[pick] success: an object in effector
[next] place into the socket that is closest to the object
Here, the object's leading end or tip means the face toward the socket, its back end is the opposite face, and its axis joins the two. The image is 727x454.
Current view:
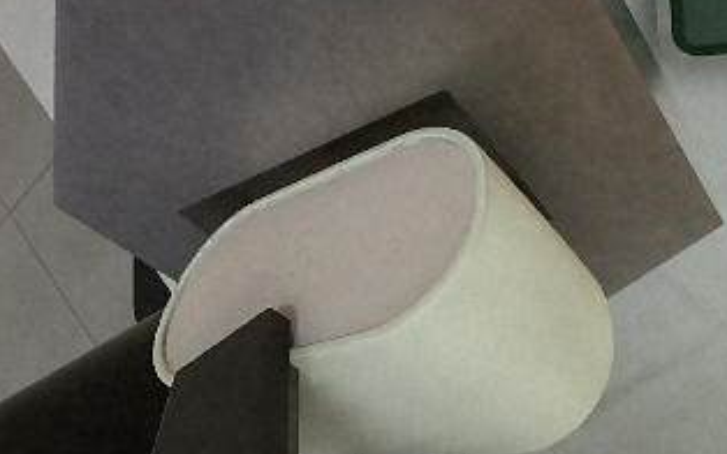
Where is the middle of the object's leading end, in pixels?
(385, 226)
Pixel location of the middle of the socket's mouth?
(354, 215)
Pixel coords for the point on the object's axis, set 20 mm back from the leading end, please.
(371, 313)
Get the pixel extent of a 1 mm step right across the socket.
4.4
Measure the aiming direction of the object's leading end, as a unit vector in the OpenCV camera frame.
[0.13, -0.66, 0.74]
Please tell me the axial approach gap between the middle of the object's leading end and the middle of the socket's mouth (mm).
4.1 mm
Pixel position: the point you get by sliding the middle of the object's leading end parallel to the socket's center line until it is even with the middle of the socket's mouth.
(387, 210)
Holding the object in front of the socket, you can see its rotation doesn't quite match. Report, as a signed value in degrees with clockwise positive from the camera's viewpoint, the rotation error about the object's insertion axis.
-2 degrees
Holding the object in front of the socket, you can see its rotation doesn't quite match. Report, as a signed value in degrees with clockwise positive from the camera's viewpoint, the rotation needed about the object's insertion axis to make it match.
+2 degrees
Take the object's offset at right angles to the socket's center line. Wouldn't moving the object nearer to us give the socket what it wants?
No
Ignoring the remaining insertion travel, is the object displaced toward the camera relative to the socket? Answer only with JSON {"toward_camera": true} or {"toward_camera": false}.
{"toward_camera": true}
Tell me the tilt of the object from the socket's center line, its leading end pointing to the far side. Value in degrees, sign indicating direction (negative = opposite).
0
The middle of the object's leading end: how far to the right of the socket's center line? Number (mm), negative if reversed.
7.2
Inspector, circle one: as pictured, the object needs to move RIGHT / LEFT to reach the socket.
Left
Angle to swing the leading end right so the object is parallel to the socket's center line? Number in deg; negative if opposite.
-1
